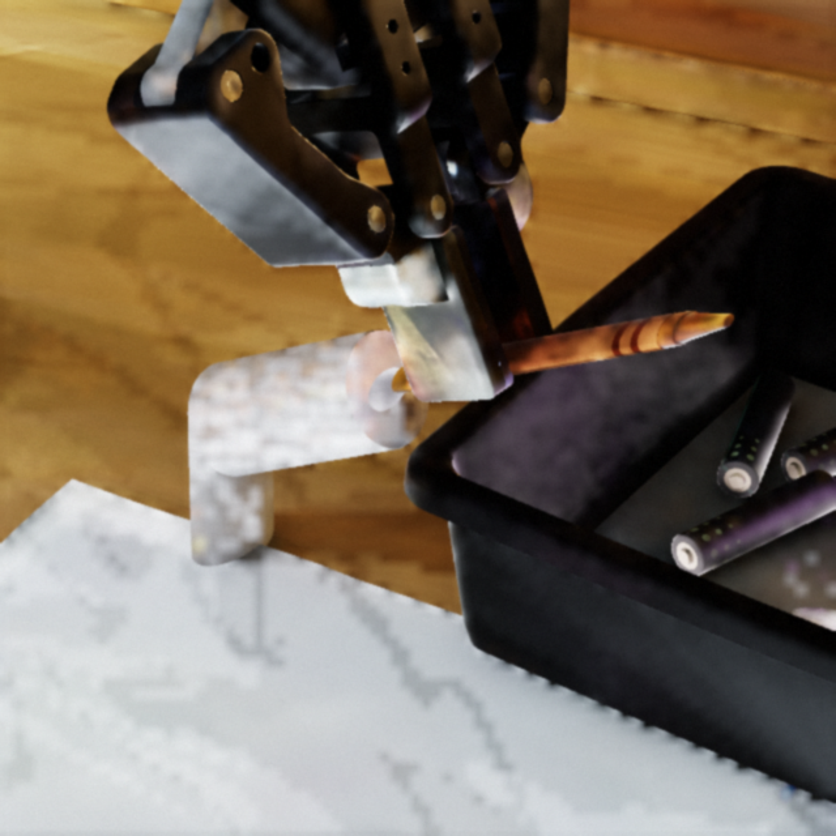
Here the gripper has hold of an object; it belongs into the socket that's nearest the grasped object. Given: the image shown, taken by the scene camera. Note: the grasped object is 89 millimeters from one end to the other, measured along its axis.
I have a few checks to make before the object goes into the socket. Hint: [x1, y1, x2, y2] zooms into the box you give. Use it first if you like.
[300, 220, 550, 470]
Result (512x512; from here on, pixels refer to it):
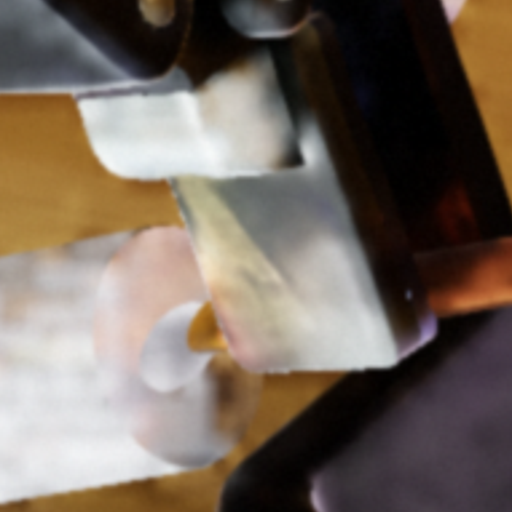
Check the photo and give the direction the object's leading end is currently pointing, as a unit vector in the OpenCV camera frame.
[-0.72, 0.12, 0.68]
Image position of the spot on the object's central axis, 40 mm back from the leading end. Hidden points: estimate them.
(499, 273)
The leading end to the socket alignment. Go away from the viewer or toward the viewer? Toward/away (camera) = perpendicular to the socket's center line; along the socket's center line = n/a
Toward
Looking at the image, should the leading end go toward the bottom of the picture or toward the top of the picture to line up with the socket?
Down
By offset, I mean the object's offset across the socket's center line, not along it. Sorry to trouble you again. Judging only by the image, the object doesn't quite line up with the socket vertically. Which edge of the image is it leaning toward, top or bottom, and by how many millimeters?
Top, 1.8 mm
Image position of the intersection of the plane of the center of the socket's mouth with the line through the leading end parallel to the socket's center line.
(201, 325)
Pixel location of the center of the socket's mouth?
(179, 346)
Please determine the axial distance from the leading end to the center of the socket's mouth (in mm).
2.0 mm
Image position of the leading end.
(215, 322)
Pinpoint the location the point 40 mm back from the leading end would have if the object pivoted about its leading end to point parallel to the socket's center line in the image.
(497, 268)
